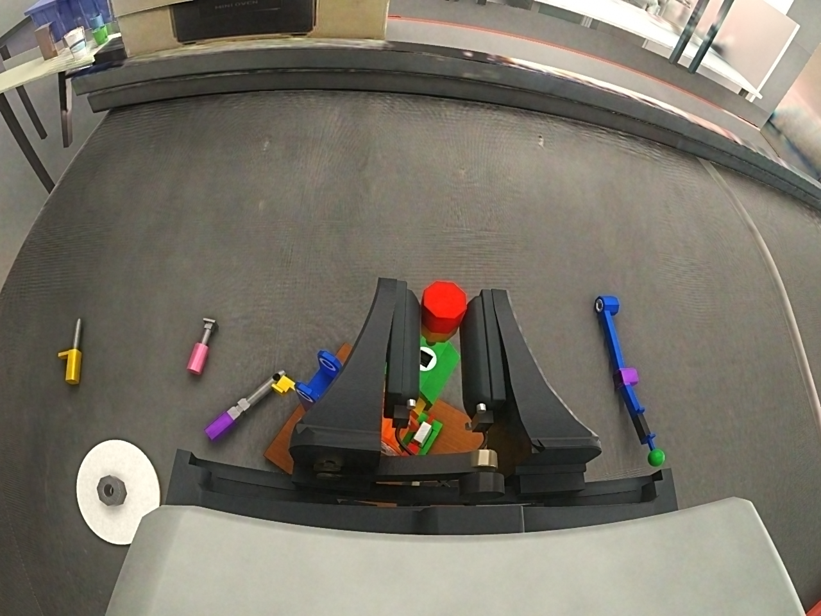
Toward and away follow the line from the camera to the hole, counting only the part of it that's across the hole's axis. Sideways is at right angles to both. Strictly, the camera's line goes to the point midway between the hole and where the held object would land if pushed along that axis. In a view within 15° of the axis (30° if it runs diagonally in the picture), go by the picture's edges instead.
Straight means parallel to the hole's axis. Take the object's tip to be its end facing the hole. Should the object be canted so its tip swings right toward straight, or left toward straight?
Left
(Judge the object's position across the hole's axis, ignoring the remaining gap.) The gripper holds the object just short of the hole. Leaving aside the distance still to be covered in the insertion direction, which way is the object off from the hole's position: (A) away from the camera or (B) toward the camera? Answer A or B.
B
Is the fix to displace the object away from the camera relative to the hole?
Yes
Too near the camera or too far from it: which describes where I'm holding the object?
Too near the camera.
